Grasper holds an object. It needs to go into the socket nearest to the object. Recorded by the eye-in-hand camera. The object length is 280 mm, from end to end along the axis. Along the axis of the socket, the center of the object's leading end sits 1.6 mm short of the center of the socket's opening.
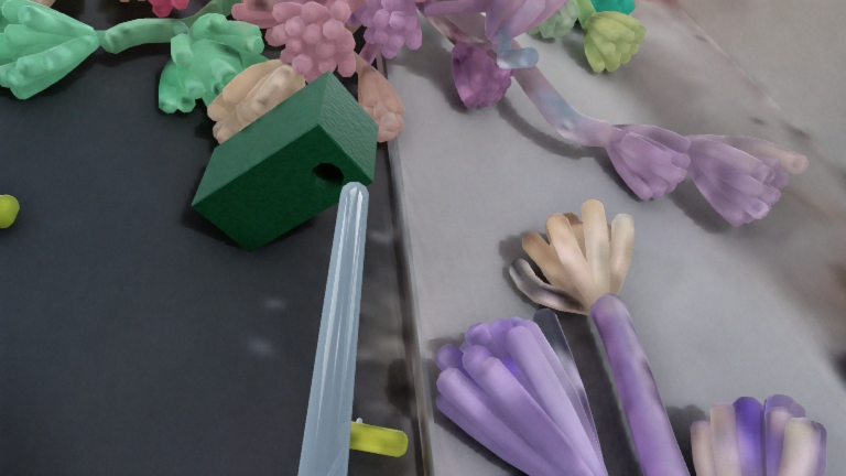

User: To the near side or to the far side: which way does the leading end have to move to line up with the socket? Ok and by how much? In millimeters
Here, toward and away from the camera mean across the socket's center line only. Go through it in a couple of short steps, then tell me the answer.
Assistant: Leading end at (355, 189), socket at (327, 176)
Gap along the axis ≈ 1.6 mm
Pushed straight in, it lands at (355, 185)
Its miss has a component of 4.3 px to the far side
Scale that way ≈ 3.17 px/mm
Offset = 4.3 / 3.17 = 1.4 mm
Answer: Near side, 1.4 mm

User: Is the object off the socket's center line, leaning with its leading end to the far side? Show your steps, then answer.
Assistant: If it were straight, the object would be seen about 39° from end-on
It's seen about 30° from end-on
Its tail end leans 39 - 30 = 9° to the near side, so its leading end points to the far side
Answer: Yes
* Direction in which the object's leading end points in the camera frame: [-0.03, -0.56, 0.83]
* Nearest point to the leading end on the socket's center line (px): (326, 180)
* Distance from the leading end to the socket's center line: 7.3 mm
